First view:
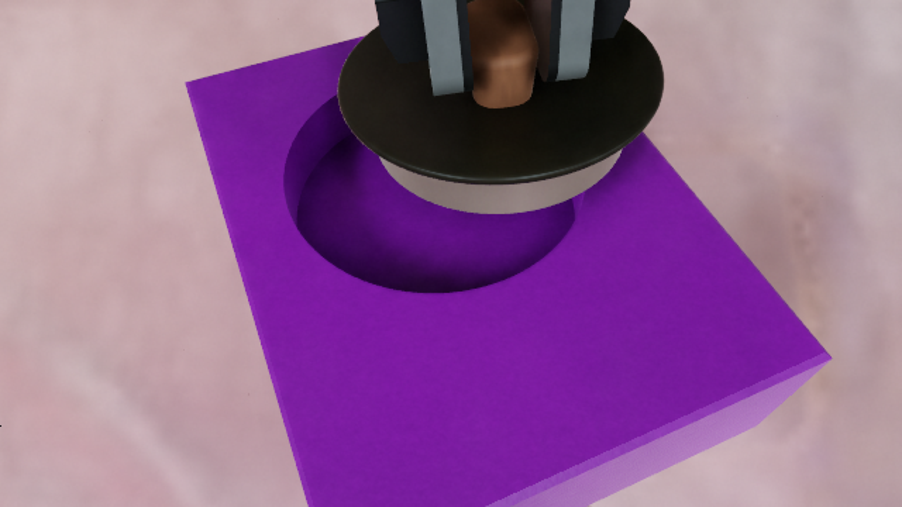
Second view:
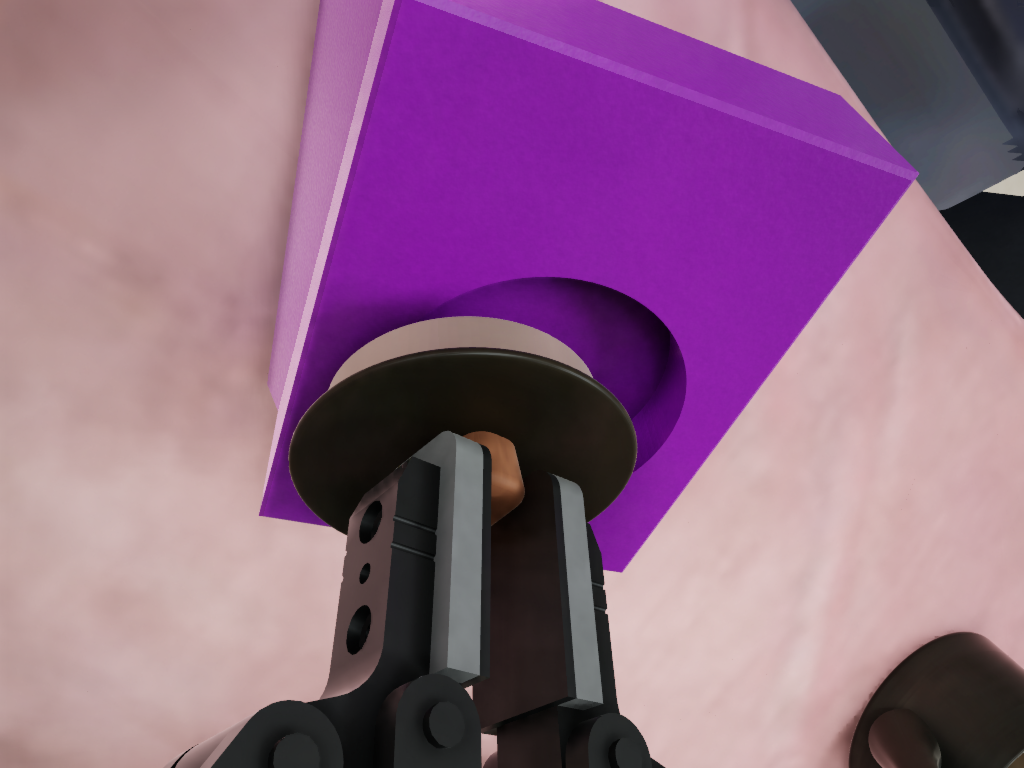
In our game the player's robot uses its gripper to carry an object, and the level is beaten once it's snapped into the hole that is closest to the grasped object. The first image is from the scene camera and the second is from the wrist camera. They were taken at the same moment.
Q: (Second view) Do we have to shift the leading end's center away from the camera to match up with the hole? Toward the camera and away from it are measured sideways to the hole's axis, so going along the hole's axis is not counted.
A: yes
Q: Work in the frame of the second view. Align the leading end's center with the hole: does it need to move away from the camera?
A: yes
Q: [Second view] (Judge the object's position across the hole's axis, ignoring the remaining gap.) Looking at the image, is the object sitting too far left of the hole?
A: Yes
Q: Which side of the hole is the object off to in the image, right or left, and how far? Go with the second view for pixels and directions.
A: Left, 13.0 mm
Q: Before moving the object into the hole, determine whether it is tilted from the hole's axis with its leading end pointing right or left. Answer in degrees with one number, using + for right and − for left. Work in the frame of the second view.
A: 1
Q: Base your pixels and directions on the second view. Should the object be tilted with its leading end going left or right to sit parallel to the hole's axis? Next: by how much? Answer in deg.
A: left, 1°
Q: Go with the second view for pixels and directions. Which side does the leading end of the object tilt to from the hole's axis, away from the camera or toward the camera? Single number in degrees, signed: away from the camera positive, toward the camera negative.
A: -7
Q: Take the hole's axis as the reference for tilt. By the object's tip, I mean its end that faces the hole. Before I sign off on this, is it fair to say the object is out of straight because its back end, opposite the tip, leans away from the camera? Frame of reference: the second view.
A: Yes
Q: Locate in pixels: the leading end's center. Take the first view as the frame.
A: x=498, y=126
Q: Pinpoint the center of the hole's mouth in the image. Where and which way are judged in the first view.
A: x=434, y=165
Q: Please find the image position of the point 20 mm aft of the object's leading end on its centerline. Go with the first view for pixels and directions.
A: x=496, y=37
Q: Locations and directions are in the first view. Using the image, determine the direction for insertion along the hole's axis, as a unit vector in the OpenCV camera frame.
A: [0.00, 0.57, 0.82]
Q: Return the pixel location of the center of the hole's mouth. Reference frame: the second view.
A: x=531, y=407
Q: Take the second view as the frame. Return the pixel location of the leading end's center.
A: x=463, y=412
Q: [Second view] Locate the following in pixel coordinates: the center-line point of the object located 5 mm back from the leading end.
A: x=464, y=433
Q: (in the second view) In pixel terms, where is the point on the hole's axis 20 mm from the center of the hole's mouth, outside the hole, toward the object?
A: x=544, y=485
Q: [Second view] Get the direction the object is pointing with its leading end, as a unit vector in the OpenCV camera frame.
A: [-0.07, -0.75, 0.66]
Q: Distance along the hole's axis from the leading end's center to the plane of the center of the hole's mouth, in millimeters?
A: 4.9 mm
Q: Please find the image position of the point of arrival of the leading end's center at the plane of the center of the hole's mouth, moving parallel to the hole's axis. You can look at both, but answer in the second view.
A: x=462, y=394
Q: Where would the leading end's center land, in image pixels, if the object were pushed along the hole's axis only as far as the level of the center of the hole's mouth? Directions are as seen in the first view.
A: x=497, y=144
